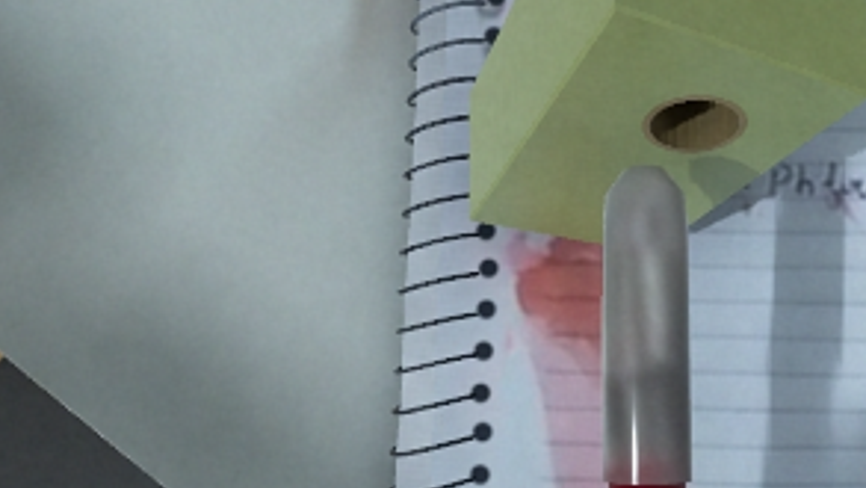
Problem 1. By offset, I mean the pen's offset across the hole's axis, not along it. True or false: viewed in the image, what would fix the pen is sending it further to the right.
True
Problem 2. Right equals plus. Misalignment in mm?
-6.7 mm
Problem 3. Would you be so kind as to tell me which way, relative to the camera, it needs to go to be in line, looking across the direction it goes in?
Away from the camera
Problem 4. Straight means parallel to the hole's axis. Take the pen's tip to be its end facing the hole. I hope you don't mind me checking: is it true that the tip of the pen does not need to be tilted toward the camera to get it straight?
Yes
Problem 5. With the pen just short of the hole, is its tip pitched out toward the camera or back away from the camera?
Out toward the camera
